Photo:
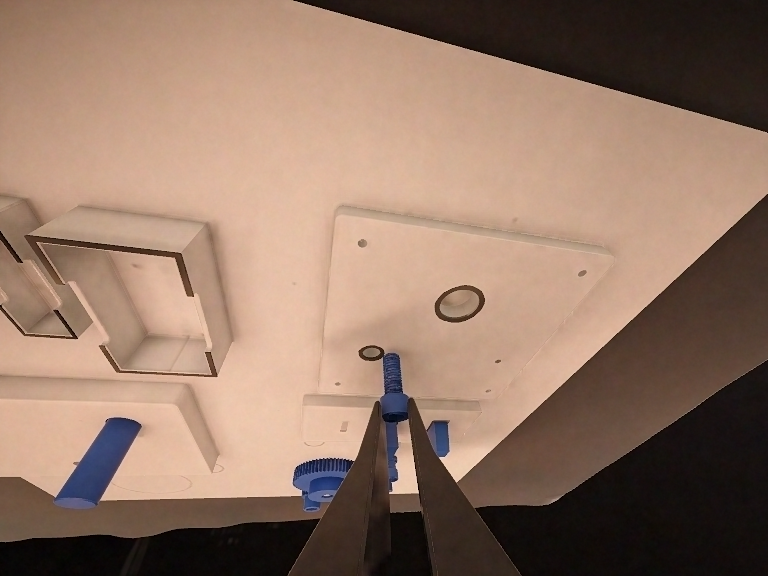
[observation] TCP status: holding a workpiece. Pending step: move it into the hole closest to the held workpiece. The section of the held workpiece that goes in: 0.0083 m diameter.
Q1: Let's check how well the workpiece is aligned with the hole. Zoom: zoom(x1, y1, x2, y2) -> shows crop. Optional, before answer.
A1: zoom(320, 310, 440, 430)
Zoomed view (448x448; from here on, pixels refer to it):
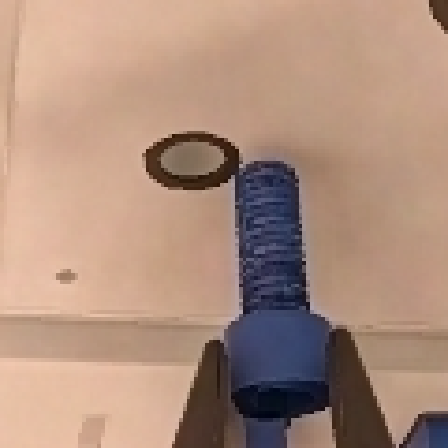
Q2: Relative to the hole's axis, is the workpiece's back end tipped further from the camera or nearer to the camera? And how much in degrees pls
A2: further, 6°
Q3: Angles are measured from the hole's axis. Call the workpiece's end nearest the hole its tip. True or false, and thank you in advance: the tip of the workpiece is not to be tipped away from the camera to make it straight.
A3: False
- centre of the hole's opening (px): (192, 162)
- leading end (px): (265, 176)
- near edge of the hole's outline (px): (190, 141)
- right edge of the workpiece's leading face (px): (297, 174)
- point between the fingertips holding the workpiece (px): (288, 373)
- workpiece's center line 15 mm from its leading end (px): (274, 287)
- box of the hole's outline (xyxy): [159, 141, 225, 182]
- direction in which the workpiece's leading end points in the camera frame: [-0.05, -0.73, 0.69]
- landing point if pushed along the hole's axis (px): (263, 157)
